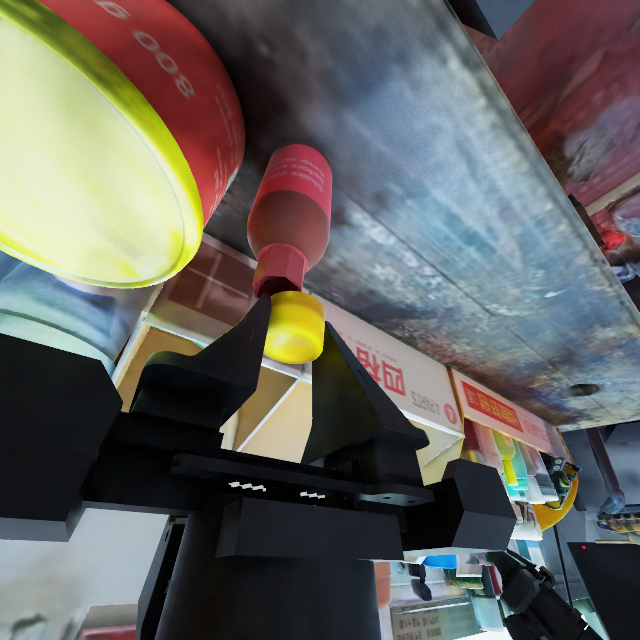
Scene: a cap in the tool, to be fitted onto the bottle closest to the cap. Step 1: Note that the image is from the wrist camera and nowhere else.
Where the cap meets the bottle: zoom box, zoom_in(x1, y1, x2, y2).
zoom_in(210, 250, 350, 390)
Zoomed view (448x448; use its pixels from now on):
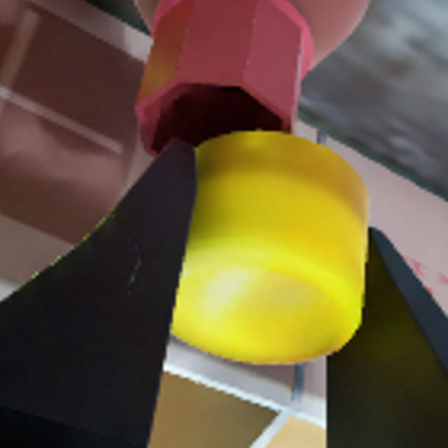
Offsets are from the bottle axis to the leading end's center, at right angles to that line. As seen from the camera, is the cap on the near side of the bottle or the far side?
far
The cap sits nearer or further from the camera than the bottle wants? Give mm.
Further, 4 mm.
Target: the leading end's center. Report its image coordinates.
(273, 189)
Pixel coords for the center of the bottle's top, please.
(215, 134)
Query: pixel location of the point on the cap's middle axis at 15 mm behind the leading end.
(262, 259)
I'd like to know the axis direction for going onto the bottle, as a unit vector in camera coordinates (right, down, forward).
[0.05, -0.79, 0.61]
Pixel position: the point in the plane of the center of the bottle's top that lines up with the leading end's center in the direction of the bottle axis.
(277, 161)
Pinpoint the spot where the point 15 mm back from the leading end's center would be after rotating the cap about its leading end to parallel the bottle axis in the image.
(264, 259)
